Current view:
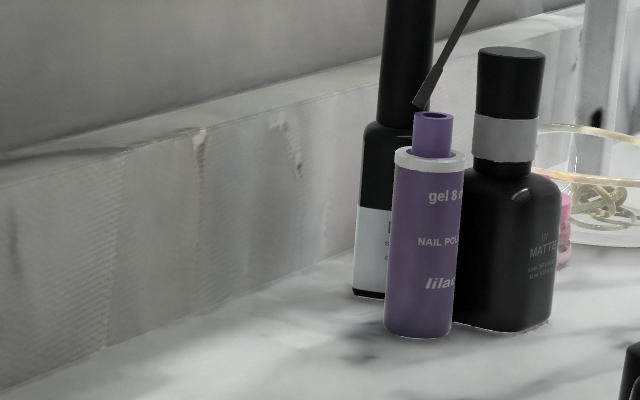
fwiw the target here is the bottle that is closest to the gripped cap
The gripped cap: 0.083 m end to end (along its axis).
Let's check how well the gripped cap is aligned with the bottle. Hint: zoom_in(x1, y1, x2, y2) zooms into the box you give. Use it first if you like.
zoom_in(360, 0, 520, 160)
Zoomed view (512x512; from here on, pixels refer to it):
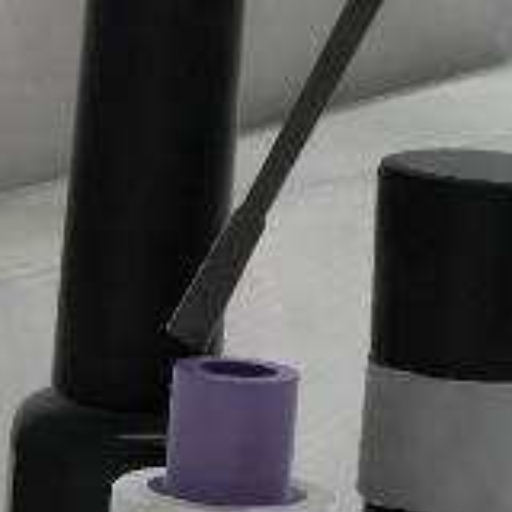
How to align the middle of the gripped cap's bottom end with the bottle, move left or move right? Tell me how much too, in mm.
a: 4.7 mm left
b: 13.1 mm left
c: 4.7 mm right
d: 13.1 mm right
c
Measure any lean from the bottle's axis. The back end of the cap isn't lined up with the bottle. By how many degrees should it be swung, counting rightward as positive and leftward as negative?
-23.0°
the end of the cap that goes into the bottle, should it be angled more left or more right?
right
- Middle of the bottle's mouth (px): (236, 369)
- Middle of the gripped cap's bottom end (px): (185, 339)
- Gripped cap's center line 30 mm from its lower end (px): (345, 38)
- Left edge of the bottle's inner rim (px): (195, 366)
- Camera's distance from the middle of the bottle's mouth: 66.7 cm
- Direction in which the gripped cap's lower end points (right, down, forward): [-0.45, 0.86, 0.24]
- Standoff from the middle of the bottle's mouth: 2.5 mm
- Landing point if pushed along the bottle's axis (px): (183, 366)
